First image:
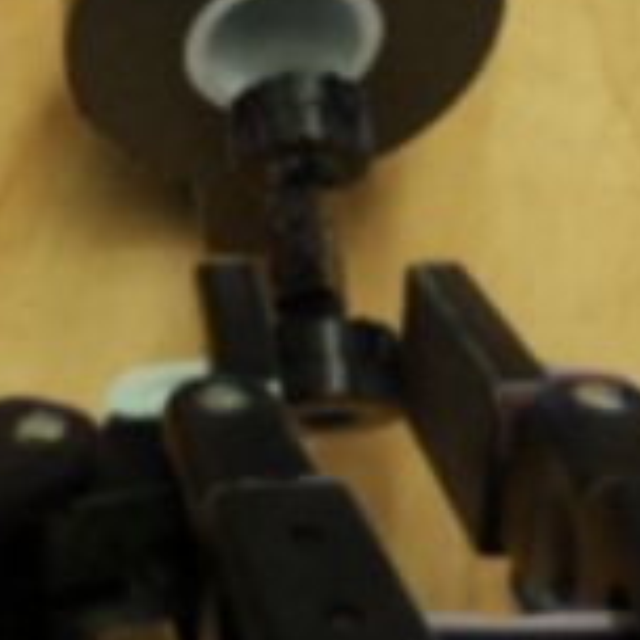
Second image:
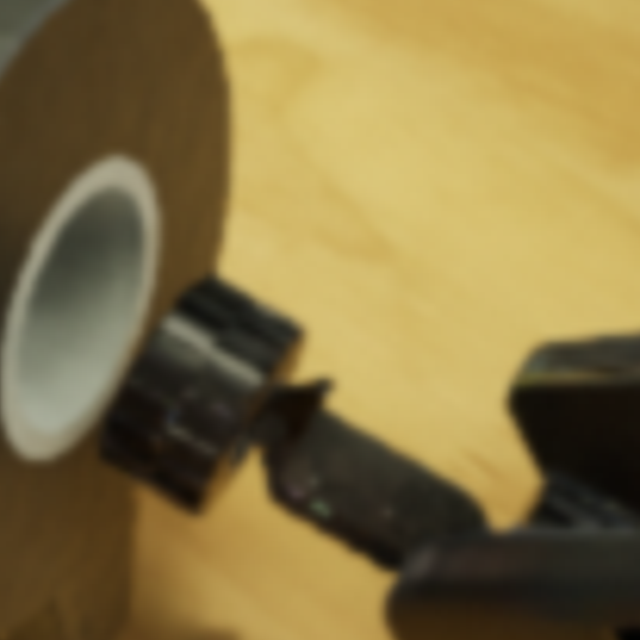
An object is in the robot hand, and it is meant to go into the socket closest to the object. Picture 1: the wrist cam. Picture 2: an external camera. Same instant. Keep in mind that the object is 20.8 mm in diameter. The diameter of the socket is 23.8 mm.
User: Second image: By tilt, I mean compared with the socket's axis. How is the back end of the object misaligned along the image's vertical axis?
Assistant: Tilted down
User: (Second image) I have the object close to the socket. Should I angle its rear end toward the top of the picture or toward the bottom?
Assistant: Top
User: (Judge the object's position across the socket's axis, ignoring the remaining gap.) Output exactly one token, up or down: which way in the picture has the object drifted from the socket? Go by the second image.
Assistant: down
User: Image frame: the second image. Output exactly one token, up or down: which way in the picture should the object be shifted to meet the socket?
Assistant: up
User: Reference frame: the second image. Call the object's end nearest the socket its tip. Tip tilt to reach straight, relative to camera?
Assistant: 9° away from the camera.
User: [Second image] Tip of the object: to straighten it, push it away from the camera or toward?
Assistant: Away
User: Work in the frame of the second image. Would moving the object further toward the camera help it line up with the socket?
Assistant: Yes
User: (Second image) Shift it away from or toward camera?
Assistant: Toward
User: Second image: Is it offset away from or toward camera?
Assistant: Away
